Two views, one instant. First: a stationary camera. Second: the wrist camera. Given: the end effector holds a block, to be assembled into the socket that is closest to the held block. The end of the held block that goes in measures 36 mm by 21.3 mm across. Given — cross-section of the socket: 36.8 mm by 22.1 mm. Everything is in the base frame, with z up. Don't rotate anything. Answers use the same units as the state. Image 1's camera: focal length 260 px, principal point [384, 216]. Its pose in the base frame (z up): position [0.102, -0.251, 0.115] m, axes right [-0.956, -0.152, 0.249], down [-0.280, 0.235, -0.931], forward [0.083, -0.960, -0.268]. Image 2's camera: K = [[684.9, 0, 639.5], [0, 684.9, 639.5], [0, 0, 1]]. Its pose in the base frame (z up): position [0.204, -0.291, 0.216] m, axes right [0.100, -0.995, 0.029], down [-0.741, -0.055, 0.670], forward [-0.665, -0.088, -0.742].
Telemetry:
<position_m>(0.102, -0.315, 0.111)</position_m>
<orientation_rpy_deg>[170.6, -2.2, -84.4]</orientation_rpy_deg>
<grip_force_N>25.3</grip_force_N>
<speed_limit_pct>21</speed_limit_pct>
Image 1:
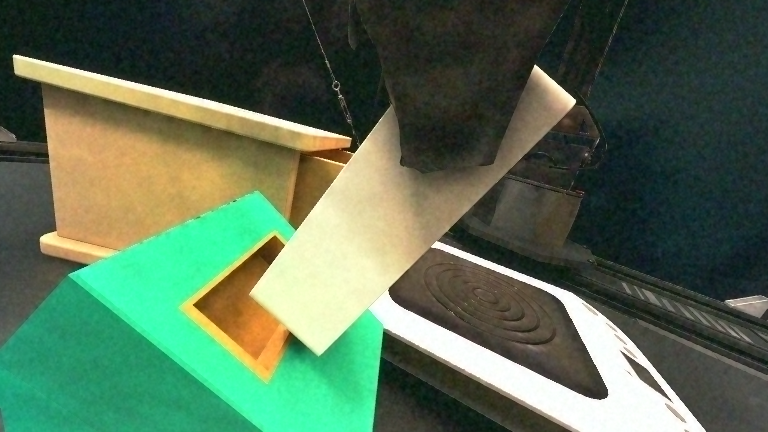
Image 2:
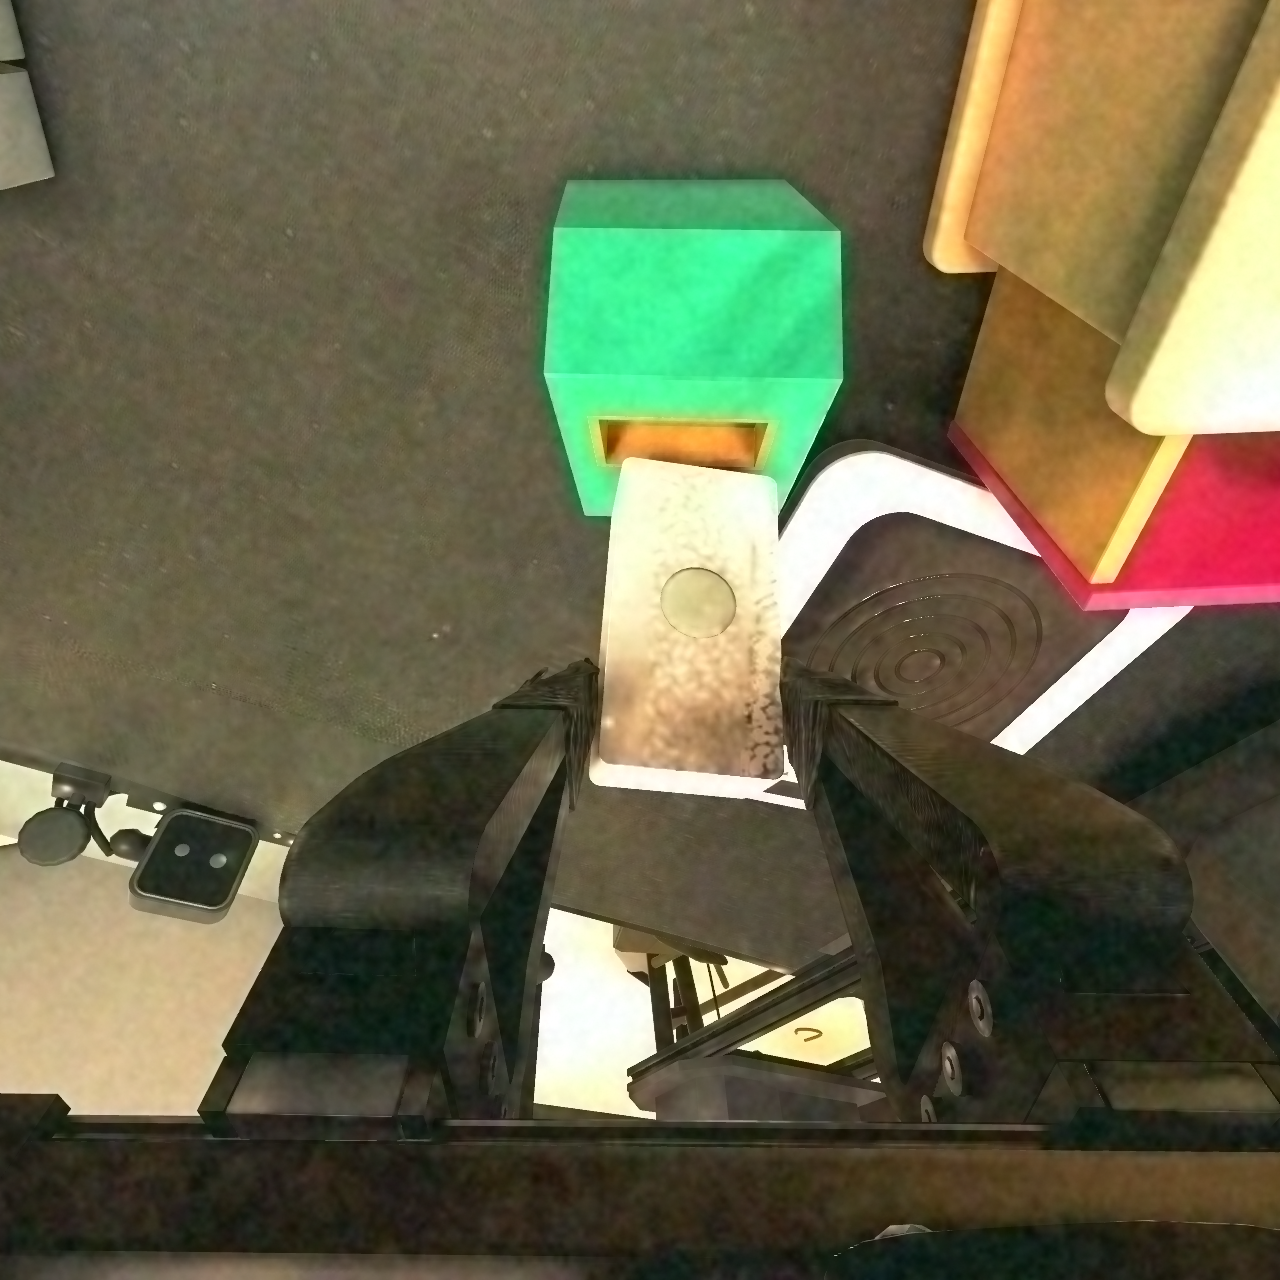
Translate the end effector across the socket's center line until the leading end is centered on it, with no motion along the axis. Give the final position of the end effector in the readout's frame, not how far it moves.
(0.109, -0.311, 0.116)
